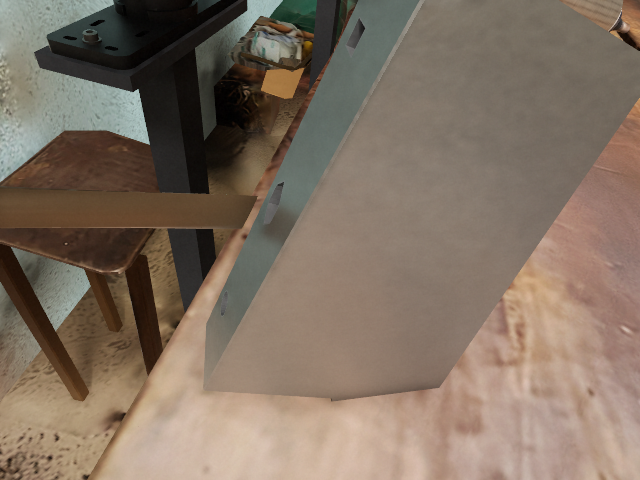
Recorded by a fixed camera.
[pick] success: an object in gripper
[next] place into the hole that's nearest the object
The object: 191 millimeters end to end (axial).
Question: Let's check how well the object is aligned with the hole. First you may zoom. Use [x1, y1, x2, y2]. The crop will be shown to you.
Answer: [110, 120, 330, 340]
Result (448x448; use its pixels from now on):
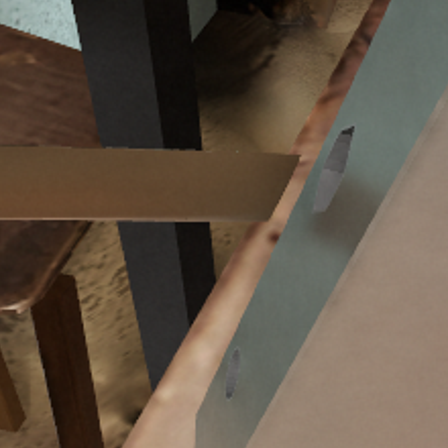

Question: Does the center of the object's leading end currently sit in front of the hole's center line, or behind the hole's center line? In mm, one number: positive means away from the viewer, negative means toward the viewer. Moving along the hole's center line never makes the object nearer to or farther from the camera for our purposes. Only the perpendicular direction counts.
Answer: 9.0

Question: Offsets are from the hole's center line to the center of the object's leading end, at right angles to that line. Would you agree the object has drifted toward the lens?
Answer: No

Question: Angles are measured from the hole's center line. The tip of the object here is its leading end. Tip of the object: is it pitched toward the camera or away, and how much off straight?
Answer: Away, 19°

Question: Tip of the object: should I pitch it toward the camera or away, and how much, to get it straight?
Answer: Toward, 19°

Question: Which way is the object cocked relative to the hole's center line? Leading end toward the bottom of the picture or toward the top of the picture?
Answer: up

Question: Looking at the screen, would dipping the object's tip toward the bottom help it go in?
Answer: Yes

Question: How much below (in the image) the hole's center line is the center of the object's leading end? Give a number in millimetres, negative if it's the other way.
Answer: 4.3

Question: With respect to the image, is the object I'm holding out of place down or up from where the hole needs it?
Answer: down

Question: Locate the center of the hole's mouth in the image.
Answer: [333, 169]

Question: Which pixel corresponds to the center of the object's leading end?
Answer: [284, 189]

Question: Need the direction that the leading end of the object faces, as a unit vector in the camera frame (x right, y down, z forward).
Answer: [0.75, -0.02, 0.66]

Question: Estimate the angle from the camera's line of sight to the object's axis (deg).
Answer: 58

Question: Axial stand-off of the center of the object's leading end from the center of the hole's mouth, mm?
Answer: 3.8 mm

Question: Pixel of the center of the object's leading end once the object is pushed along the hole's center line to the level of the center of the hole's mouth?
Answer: [309, 194]
